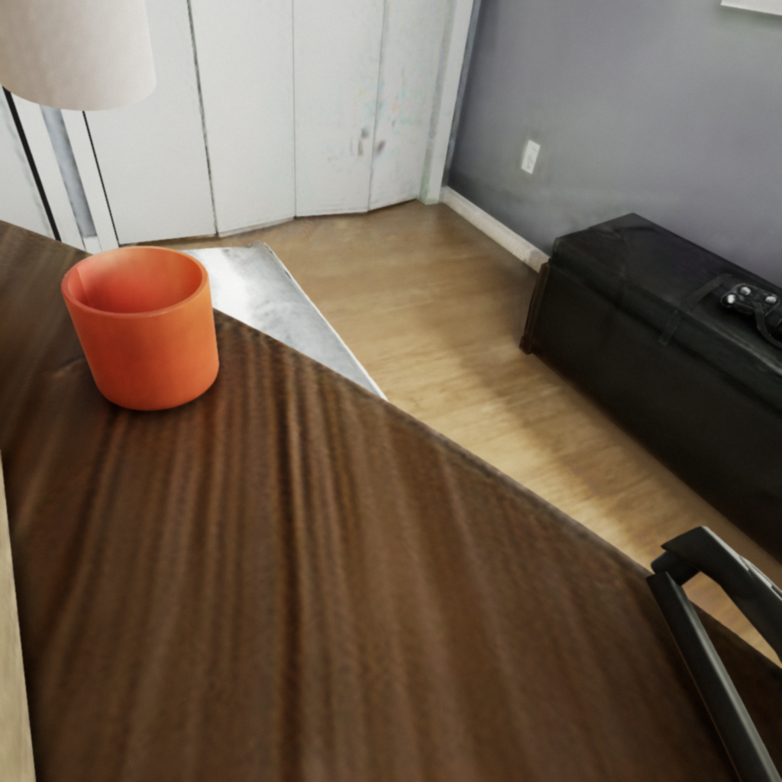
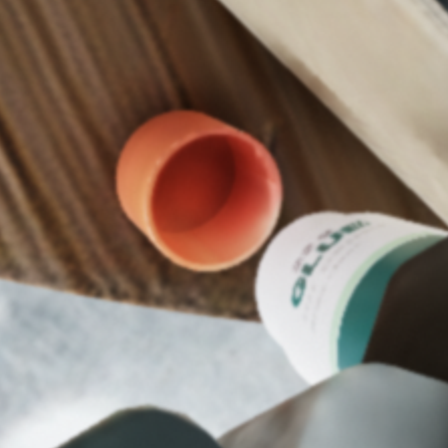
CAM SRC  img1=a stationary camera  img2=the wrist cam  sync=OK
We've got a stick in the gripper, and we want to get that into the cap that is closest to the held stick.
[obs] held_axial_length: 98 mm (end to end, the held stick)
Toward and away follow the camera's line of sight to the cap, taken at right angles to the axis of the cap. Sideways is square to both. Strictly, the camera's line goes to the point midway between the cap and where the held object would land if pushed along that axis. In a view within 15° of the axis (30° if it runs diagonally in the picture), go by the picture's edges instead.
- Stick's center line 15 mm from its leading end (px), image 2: [355, 300]
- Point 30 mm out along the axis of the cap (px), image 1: [98, 110]

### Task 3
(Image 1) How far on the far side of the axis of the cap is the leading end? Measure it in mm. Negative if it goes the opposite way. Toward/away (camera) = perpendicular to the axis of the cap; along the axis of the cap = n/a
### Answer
+12

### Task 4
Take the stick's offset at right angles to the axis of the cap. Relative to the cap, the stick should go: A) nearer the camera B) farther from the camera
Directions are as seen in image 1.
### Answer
A
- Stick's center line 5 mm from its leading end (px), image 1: [70, 40]

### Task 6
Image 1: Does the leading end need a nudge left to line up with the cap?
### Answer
No

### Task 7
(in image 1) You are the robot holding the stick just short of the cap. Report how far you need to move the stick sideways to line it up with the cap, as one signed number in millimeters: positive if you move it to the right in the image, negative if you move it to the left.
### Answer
+1 mm
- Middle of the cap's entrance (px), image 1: [137, 277]
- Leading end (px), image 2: [327, 286]
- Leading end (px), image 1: [79, 74]
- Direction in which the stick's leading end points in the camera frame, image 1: [-0.21, 0.58, 0.78]
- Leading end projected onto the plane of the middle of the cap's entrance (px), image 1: [123, 250]
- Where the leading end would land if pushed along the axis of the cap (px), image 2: [259, 237]
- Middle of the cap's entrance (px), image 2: [215, 199]
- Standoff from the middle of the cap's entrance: 32 mm

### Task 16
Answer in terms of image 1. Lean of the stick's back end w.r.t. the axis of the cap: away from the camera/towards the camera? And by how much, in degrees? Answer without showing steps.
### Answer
11° towards
